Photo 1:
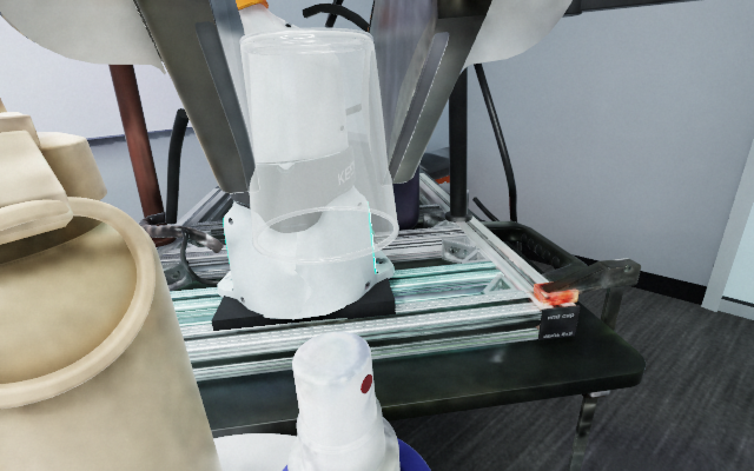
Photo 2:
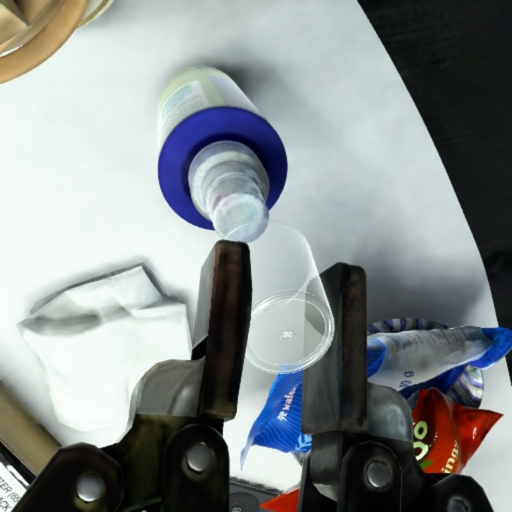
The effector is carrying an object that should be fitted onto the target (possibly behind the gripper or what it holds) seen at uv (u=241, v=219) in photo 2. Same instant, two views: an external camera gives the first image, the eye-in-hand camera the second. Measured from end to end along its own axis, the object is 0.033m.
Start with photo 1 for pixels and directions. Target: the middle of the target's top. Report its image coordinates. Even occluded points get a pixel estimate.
(332, 354)
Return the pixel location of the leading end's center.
(327, 232)
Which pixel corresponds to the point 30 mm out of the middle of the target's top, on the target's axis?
(316, 229)
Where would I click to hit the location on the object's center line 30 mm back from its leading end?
(309, 59)
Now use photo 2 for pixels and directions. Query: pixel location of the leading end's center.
(261, 266)
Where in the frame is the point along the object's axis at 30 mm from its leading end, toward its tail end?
(285, 327)
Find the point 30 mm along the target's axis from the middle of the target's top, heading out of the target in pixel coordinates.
(257, 260)
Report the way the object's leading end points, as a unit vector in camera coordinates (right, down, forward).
[-0.16, -0.42, 0.89]
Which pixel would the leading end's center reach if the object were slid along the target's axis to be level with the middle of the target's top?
(245, 225)
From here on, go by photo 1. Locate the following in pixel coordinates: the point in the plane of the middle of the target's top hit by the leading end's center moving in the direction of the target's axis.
(340, 357)
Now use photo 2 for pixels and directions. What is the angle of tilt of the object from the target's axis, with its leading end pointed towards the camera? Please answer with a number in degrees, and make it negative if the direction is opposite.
0.8
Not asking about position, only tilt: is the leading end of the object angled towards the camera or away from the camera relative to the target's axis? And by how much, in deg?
Towards, 0.8°
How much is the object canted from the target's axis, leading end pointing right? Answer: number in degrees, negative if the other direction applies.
0.0
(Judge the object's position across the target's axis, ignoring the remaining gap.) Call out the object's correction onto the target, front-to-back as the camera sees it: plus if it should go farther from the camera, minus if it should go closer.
-2.3 mm
